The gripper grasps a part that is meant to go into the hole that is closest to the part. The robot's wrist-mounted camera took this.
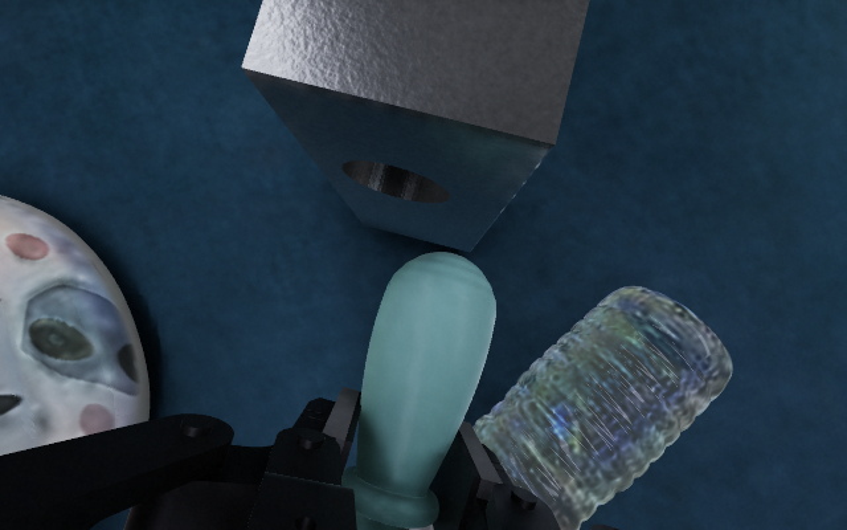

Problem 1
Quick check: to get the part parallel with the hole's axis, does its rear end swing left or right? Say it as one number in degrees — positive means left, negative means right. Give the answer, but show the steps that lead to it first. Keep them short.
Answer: Leading end at (453, 255)
50 mm back along its center line: (407, 431)
If it were straight, that would be at (409, 425)
The difference has a component of 3.8 px left
At about 3.65 px/mm, that's 3.8 / 3.65 = 1.0 mm
Its rear end leans asin(1.0 / 50) = 1° that way, so its leading end points right
Final answer: -1

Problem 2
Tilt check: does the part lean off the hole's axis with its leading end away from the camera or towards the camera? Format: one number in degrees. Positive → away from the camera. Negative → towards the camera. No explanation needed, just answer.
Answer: +8

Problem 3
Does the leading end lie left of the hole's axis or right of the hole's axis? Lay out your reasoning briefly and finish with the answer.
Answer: Leading end at (453, 255), hole at (396, 183)
Gap along the axis ≈ 16.9 mm
Pushed straight in, it lands at (467, 201)
Its miss has a component of 73.2 px right
Scale that way ≈ 3.33 px/mm
Offset = 73.2 / 3.33 = 22.0 mm
Final answer: Right

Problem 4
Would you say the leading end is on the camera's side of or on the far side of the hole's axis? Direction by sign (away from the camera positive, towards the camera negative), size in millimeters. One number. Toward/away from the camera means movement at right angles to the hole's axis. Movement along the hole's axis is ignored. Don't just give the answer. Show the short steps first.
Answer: Leading end at (453, 255), hole at (396, 183)
Gap along the axis ≈ 16.9 mm
Pushed straight in, it lands at (467, 201)
Its miss has a component of 2.1 px towards the camera
Scale that way ≈ 0.91 px/mm
Offset = 2.1 / 0.91 = 2.3 mm
Final answer: -2.3
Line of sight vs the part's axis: 74°
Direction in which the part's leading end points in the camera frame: [0.26, -0.93, 0.24]
